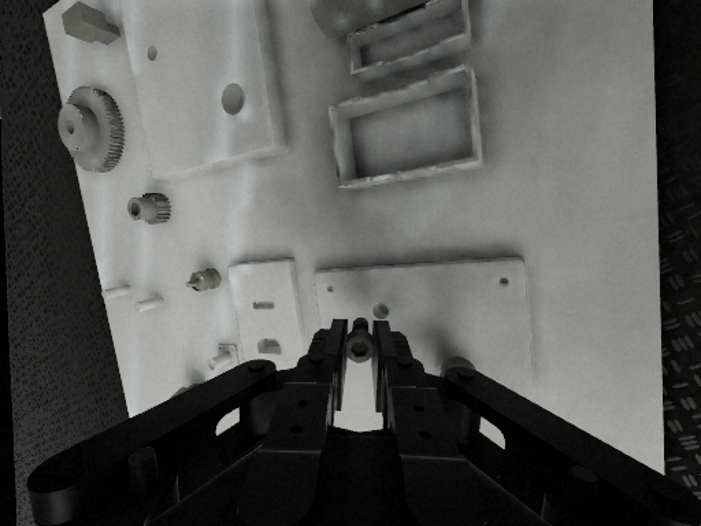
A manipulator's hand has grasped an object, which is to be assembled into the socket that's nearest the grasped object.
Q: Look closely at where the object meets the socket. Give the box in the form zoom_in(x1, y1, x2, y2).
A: zoom_in(290, 270, 430, 410)
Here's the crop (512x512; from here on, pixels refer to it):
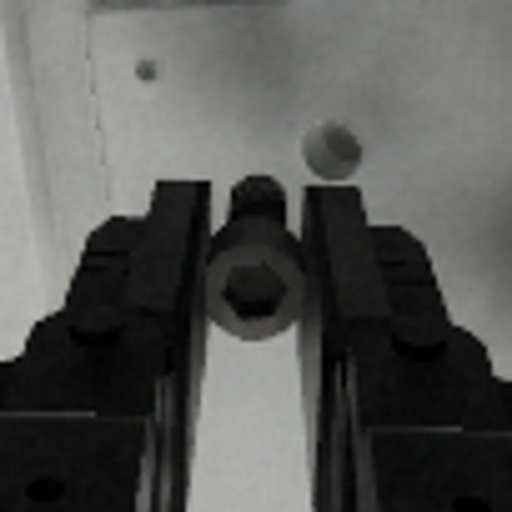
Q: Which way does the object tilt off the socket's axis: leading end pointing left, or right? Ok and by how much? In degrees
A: 22° left
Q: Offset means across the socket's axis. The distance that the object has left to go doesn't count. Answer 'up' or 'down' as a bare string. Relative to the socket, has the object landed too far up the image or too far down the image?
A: down
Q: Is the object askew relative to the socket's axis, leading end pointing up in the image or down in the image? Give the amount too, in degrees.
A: 2° up
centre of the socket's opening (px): (330, 151)
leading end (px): (258, 201)
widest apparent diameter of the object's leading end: 59 px
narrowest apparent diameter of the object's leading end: 55 px
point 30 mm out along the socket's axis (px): (248, 219)
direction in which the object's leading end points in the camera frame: [0.05, -0.20, 0.98]
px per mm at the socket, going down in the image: 6.6
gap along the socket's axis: 12.9 mm
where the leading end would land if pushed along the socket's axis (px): (292, 173)
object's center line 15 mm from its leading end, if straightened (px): (212, 238)
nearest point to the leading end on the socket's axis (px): (298, 178)
